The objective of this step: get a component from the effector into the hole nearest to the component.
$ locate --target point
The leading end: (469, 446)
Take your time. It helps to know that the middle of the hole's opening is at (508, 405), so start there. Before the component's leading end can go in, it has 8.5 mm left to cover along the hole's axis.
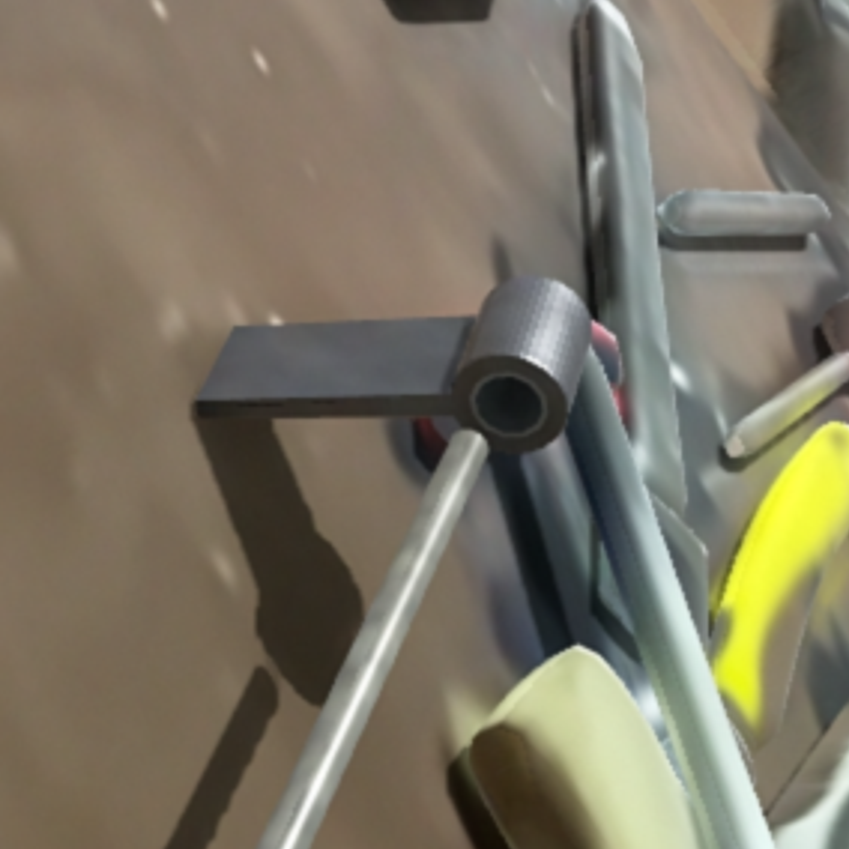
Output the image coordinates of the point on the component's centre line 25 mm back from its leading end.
(416, 560)

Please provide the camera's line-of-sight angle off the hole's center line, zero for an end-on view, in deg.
36

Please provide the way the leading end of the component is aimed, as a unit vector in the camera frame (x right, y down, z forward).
[0.27, -0.57, 0.78]

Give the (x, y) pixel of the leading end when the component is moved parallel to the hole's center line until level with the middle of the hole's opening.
(481, 409)

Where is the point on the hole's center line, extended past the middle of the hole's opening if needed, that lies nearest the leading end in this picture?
(496, 441)

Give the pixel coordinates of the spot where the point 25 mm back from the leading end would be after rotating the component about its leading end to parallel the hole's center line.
(427, 564)

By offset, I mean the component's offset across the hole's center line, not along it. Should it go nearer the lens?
Yes

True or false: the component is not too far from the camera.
False

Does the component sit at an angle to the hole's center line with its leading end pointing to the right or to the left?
right

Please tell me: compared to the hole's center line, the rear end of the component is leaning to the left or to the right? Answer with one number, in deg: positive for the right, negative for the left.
-3
